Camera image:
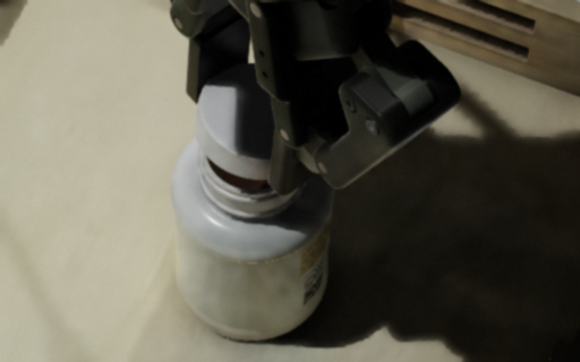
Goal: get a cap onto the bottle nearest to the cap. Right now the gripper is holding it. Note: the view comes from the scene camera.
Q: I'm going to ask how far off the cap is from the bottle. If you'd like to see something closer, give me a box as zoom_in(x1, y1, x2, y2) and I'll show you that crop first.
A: zoom_in(130, 50, 320, 240)
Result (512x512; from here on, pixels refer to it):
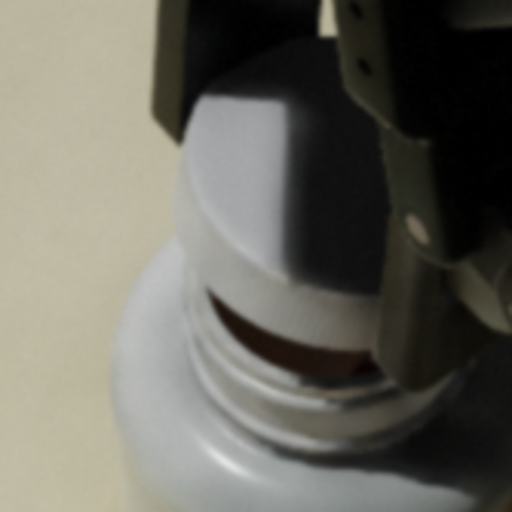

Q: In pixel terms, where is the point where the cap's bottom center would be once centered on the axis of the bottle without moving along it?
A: (332, 219)

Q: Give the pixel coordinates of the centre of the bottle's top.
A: (331, 265)

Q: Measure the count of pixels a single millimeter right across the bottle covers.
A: 8.1

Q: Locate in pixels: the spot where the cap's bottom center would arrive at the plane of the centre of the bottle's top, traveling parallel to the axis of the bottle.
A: (333, 263)

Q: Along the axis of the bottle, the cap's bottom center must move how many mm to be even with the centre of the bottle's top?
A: 11.6 mm

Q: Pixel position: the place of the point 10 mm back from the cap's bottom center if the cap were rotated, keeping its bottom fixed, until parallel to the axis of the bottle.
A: (334, 177)

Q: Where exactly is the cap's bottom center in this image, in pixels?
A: (333, 217)

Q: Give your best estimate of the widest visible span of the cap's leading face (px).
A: 331 px

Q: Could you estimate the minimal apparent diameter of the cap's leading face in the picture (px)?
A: 255 px

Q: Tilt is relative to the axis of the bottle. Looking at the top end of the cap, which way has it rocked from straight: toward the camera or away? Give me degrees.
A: Away from the camera, 7.9°

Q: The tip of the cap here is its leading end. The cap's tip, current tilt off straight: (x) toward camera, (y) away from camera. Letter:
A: x

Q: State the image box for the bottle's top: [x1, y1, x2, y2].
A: [191, 144, 471, 387]
